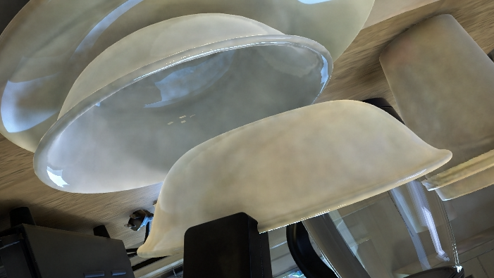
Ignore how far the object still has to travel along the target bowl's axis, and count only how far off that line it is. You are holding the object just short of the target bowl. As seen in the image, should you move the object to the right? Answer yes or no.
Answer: No
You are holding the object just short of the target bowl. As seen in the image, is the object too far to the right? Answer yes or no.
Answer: Yes
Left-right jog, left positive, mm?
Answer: 29.1 mm
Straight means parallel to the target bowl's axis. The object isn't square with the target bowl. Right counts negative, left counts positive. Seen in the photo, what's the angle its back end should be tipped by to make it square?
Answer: -5.2°
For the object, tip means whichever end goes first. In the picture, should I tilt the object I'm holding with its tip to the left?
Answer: Yes
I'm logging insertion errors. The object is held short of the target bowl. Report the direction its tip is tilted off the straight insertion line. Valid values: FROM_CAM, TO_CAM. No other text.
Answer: TO_CAM
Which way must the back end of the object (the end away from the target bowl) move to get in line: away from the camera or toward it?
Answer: Toward it
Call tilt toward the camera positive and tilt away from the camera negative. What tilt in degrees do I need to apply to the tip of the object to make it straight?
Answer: -9.9°
